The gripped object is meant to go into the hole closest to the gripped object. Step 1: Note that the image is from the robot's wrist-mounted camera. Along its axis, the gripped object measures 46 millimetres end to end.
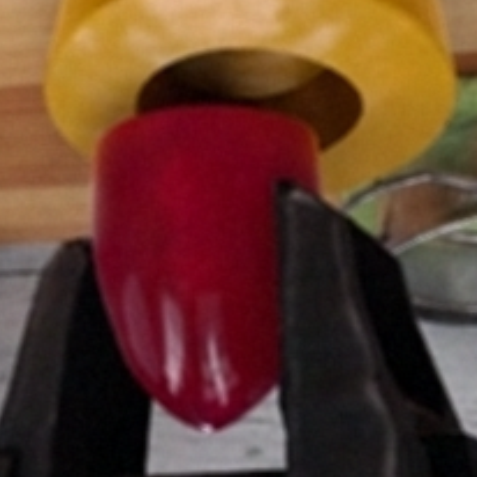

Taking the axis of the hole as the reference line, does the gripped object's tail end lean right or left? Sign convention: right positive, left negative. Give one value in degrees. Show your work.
Leading end at x=205, y=152
30 mm back along its center line: x=213, y=321
If it were straight, that would be at x=197, y=316
The difference has a component of 15.4 px right
At about 6.11 px/mm, that's 15.4 / 6.11 = 2.5 mm
Its tail end leans asin(2.5 / 30) = 5° that way, so its leading end points left
So: 5
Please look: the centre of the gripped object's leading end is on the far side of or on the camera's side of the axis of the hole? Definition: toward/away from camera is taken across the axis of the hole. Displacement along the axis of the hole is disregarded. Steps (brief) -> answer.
Leading end at x=205, y=152, hole at x=247, y=118
Gap along the axis ≈ 6.1 mm
Pushed straight in, it lands at x=206, y=125
Its miss has a component of 8.1 px away from the camera
Scale that way ≈ 2.74 px/mm
Offset = 8.1 / 2.74 = 3.0 mm
So: Far side
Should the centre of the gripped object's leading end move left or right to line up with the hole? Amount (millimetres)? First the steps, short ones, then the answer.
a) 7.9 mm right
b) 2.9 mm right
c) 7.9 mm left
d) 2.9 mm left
Leading end at x=205, y=152, hole at x=247, y=118
Gap along the axis ≈ 6.1 mm
Pushed straight in, it lands at x=206, y=125
Its miss has a component of 40.9 px left
Scale that way ≈ 5.19 px/mm
Offset = 40.9 / 5.19 = 7.9 mm
So: a
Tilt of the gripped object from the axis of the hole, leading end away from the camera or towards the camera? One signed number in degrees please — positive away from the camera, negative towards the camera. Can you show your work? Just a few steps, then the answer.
If it were straight, the gripped object would be seen about 61° from end-on
It's seen about 68° from end-on
Its tail end leans 68 - 61 = 7° away from the camera, so its leading end points towards the camera
So: -7
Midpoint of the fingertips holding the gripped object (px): x=208, y=226
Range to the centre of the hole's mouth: 12.4 cm
